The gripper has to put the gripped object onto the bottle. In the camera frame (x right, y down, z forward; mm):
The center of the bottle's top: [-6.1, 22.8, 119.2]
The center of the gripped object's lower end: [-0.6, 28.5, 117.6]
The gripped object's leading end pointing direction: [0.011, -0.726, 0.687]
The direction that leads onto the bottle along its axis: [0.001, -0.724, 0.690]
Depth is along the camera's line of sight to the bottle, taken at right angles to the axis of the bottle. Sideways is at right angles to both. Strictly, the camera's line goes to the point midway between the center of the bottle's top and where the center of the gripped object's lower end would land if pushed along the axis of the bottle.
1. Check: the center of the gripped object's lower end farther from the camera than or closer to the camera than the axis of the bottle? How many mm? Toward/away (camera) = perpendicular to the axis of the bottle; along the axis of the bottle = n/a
Farther, 2.6 mm

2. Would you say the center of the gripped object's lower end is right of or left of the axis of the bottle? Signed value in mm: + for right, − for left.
5.6

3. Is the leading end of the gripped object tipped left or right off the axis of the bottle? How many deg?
Right, 1°
